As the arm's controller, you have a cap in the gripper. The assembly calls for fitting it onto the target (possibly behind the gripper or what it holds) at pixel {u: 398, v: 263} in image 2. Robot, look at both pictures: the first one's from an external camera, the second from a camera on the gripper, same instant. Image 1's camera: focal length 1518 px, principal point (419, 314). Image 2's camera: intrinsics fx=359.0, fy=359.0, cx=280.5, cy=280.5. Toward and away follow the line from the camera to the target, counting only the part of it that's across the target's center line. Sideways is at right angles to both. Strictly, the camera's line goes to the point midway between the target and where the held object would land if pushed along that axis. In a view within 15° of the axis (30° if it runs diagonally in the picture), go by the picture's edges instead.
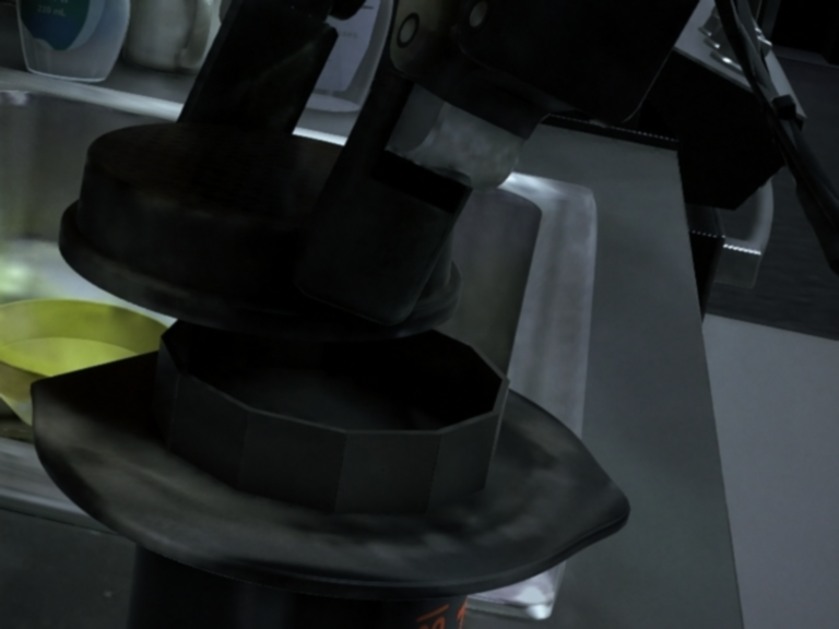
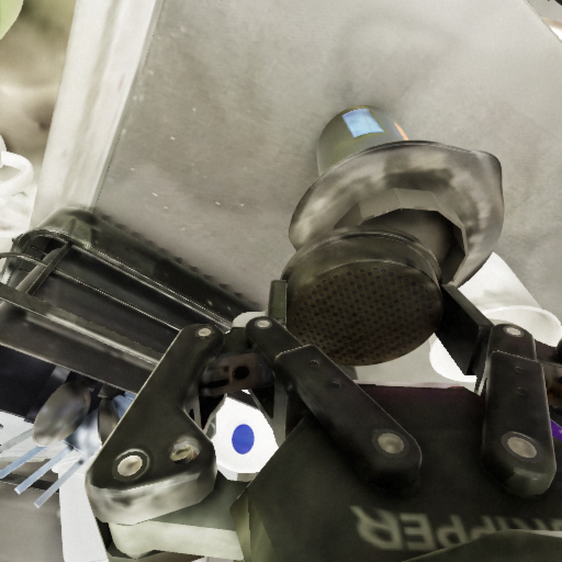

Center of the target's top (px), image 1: (338, 358)
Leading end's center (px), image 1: (262, 267)
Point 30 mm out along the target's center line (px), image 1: (365, 199)
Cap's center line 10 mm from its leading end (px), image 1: (270, 216)
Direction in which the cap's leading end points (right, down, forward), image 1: [-0.17, 0.93, 0.33]
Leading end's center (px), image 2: (357, 291)
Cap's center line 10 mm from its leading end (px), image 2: (360, 307)
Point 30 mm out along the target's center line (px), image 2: (414, 309)
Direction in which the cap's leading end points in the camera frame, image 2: [0.02, -0.67, 0.74]
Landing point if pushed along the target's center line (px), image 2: (354, 277)
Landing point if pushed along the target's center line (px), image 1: (255, 318)
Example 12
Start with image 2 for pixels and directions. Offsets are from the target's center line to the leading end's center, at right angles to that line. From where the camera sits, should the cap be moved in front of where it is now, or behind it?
in front
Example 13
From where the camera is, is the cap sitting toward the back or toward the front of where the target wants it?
back
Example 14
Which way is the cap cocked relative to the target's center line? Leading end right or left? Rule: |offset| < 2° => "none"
none
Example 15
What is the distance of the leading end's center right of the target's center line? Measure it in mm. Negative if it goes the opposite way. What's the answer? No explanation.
-21
